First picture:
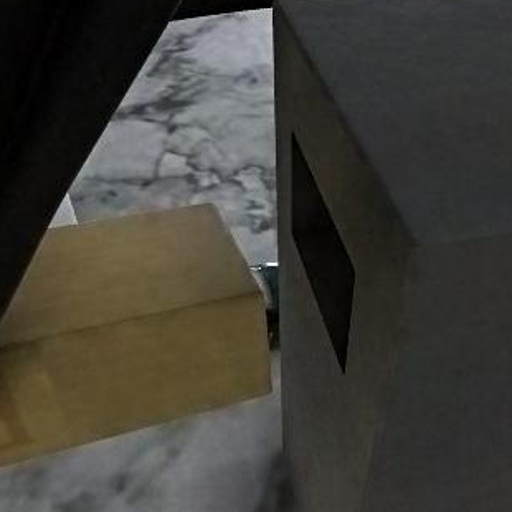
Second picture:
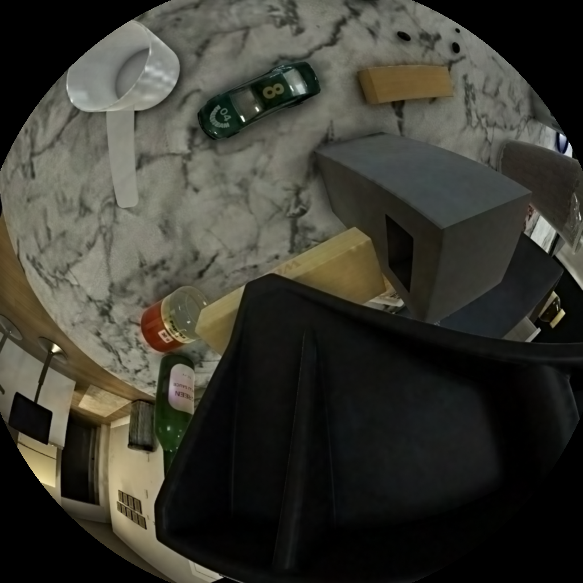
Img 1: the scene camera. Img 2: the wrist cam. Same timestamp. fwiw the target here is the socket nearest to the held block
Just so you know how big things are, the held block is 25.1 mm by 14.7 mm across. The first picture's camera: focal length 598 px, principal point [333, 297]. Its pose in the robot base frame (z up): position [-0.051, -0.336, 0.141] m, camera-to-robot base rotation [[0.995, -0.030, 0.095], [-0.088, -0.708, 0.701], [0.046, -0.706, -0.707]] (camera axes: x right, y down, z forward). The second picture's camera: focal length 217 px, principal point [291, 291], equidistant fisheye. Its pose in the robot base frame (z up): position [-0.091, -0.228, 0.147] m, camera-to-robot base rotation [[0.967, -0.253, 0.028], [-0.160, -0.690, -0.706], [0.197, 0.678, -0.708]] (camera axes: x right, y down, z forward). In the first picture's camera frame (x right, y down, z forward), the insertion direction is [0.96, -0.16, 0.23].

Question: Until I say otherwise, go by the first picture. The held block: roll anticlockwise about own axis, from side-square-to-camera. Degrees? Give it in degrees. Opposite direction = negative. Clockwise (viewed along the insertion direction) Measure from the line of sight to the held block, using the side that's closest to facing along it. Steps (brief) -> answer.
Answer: Across its leading end, its midline runs from [236, 239] to [246, 336]
Square to the camera, that would run from [229, 234] to [254, 346]
So it's rolled about 33° clockwise
So: -33
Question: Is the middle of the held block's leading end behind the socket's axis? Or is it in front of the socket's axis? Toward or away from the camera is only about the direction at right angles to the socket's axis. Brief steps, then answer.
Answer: The first picture: leading end at [241, 290], socket at [316, 248]
The second picture: leading end at [371, 258], socket at [399, 254]
Let g be the gap along the axis, d the offset away from the first picture's camera, and s the offset downward in the first picture
s ≈ 3.9 mm
In the first picture it looks 10.3 mm out along the axis: 0.98 g + 0.21 d - 0.01 s = 10.3
In the second picture it looks -2.7 mm across the axis (down is positive): -1.0 d - 0.06 s = -2.7
Solving: g = 10.0 mm, d = 2.5 mm
So: behind
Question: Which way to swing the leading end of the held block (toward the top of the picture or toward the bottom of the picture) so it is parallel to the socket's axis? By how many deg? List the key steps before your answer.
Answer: Leading end at [241, 290]
20 mm back along its center line: [75, 325]
If it were straight, that would be at [76, 317]
The difference has a component of 7.6 px toward the bottom of the picture
At about 8.43 px/mm, that's 7.6 / 8.43 = 0.9 mm
Its tail end leans asin(0.9 / 20) = 3° that way, so its leading end points toward the top of the picture
So: 3° down
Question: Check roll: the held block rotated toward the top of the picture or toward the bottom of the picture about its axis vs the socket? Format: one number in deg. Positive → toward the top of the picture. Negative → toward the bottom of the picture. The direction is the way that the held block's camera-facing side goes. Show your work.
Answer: Across its leading end, its midline runs from [236, 239] to [246, 336]
Matched to the socket, that would run from [239, 246] to [243, 328]
So it's rolled about 13° toward the top of the picture
So: 13
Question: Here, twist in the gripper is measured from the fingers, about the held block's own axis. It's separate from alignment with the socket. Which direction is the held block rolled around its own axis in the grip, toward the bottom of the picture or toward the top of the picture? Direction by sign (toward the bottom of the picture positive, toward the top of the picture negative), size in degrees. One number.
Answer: -12
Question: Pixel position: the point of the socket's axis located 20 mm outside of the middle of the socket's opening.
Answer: [154, 272]
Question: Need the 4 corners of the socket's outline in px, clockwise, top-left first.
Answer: [291, 127], [355, 271], [344, 378], [291, 233]
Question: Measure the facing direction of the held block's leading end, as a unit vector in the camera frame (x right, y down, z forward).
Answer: [0.93, -0.21, 0.31]
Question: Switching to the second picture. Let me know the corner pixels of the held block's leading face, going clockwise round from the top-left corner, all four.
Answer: [354, 225], [371, 237], [387, 291], [372, 274]
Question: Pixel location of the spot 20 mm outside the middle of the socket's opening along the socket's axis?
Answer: [353, 274]
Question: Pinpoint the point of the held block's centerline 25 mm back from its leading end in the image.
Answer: [315, 287]
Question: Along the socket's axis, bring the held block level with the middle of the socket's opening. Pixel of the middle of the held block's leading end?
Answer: [393, 250]
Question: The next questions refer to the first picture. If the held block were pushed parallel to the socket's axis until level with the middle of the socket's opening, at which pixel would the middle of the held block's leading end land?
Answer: [317, 278]
